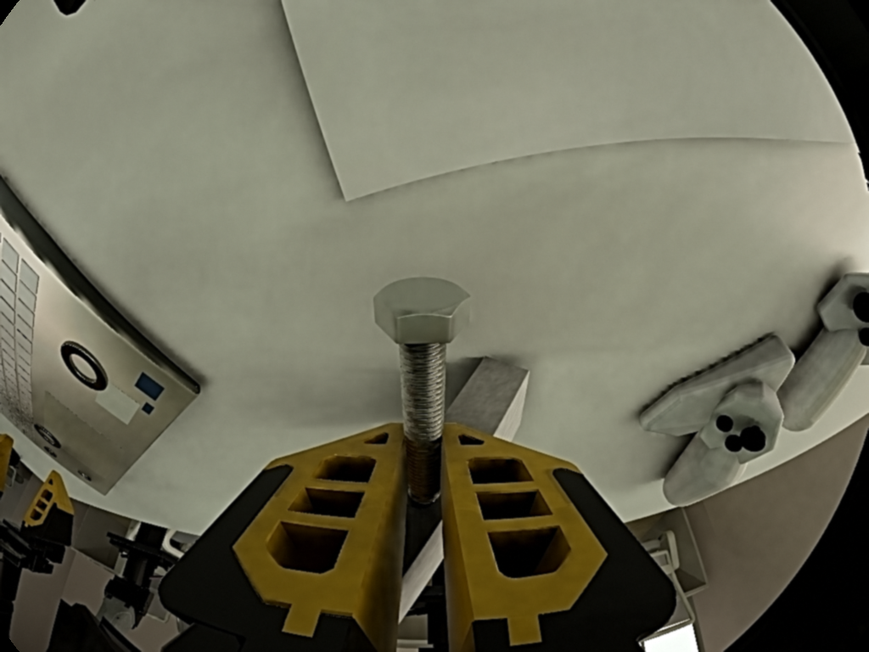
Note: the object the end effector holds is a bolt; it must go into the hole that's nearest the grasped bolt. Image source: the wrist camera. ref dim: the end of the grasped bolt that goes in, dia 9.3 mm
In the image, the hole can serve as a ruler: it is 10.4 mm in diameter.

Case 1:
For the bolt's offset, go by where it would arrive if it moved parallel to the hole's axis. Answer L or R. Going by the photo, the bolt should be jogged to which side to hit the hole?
L
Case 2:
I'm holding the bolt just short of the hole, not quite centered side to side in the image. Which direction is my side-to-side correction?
Leftward.
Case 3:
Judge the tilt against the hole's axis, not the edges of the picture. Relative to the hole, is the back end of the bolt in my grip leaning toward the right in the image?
Yes
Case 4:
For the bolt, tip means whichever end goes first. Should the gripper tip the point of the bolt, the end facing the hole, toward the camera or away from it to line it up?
Away from it
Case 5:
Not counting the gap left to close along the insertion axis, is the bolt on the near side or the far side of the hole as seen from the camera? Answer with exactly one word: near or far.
near
